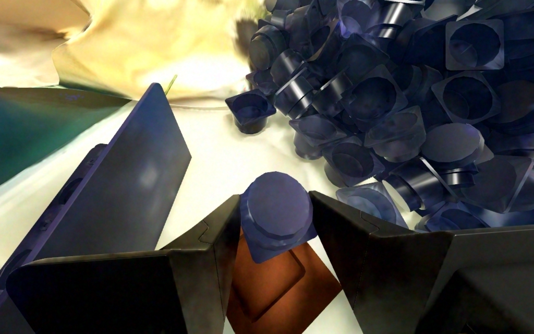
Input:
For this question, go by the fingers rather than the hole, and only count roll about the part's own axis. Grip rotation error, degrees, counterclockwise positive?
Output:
+19°

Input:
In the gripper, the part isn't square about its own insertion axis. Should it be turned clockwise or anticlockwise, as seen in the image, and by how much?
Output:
clockwise, 19°

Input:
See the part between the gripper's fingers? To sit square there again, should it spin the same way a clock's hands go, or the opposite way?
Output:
It should spin the same way as a clock's hands, by 19°.

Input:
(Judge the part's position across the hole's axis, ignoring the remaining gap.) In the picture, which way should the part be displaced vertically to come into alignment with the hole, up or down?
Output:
Down

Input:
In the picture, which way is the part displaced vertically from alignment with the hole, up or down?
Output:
Up

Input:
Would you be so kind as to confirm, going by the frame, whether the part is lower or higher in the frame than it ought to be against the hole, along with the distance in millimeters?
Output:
Higher, 26.6 mm

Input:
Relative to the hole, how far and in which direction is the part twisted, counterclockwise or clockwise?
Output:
It's twisted 14° clockwise.

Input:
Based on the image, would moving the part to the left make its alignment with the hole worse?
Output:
No

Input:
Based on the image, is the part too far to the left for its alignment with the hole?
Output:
No

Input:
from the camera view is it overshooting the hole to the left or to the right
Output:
to the right
